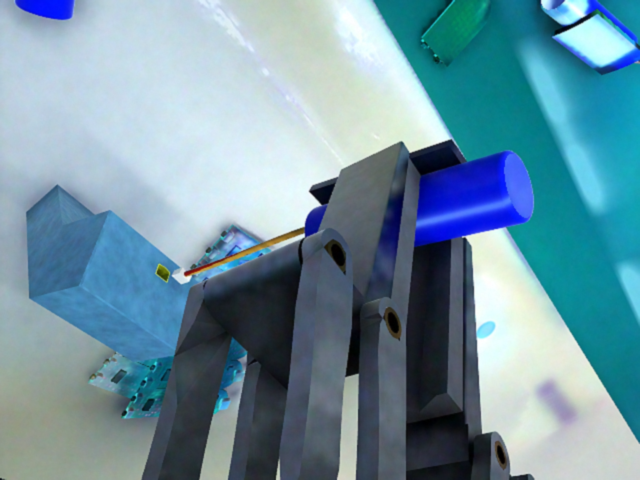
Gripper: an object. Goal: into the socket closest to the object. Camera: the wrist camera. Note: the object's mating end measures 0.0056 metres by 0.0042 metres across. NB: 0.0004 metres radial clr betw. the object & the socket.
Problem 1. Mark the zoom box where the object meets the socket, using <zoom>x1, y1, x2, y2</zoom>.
<zoom>130, 210, 270, 350</zoom>
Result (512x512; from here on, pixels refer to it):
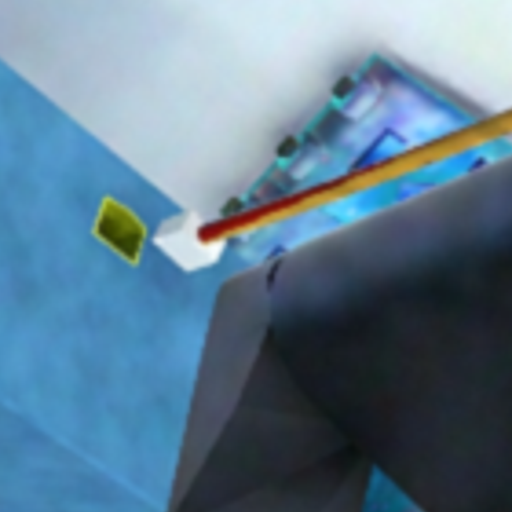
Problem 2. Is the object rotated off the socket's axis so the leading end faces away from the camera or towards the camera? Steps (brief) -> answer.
If it were straight, the object would be seen about 49° from end-on
It's seen about 37° from end-on
Its back end leans 49 - 37 = 12° towards the camera, so its leading end points away from the camera
So: away
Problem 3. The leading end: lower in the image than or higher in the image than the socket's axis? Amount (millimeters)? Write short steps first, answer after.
Leading end at (175, 244), socket at (121, 228)
Gap along the axis ≈ 5.5 mm
Pushed straight in, it lands at (137, 253)
Its miss has a component of 27.7 px down in the image
Scale that way ≈ 8.92 px/mm
Offset = 27.7 / 8.92 = 3.1 mm
So: 3.1 mm lower
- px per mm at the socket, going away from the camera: 6.2
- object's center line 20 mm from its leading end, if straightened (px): (317, 210)
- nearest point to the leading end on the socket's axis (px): (158, 219)
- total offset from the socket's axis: 3.5 mm
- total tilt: 12 deg
